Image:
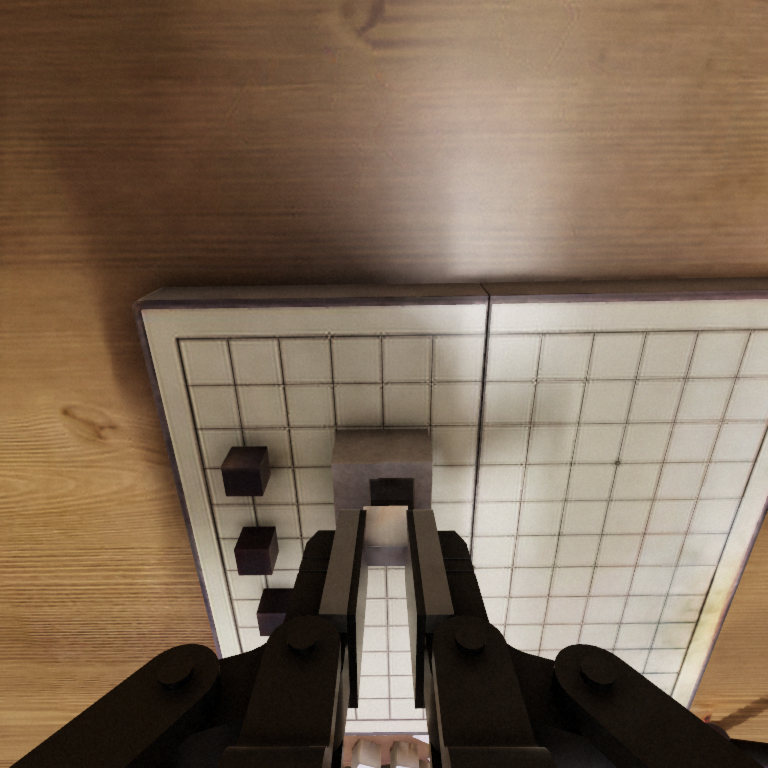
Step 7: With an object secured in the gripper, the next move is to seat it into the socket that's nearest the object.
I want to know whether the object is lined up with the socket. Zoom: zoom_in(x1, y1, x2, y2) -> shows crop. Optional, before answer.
zoom_in(320, 440, 440, 560)
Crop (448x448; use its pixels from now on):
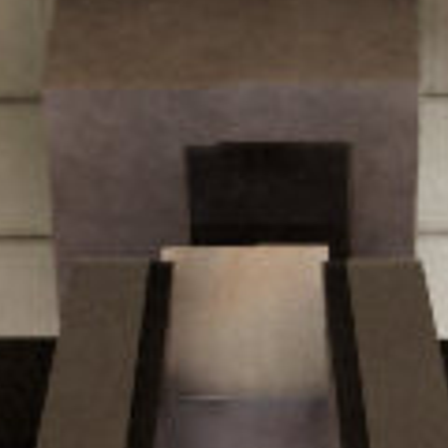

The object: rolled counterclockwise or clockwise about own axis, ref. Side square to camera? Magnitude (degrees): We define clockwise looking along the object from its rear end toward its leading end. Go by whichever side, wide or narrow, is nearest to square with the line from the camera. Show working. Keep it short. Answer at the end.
Across its leading end, its midline runs from (166, 287) to (328, 285)
Square to the camera, that would run from (166, 285) to (328, 286)
So it's rolled about 2° counterclockwise
Final answer: 2 degrees counterclockwise

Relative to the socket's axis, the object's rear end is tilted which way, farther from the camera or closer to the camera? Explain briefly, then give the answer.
If it were straight, the object would be seen about 40° from end-on
It's seen about 61° from end-on
Its rear end leans 61 - 40 = 21° farther from the camera, so its leading end points closer to the camera
Final answer: farther

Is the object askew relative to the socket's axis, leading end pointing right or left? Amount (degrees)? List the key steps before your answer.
Leading end at (247, 286)
10 mm back along its center line: (246, 426)
If it were straight, that would be at (247, 391)
The difference has a component of 1.4 px left
At about 15.58 px/mm, that's 1.4 / 15.58 = 0.1 mm
Its rear end leans asin(0.1 / 10) = 1° that way, so its leading end points right
Final answer: 1 degree right

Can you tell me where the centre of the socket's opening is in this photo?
(268, 211)

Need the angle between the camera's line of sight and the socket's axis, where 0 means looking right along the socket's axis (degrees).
38

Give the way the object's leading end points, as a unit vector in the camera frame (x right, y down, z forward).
[0.01, -0.71, 0.70]

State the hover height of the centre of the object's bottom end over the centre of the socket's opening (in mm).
7.7

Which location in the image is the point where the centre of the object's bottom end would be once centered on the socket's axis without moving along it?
(269, 282)

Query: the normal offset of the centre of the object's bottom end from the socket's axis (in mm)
1.6
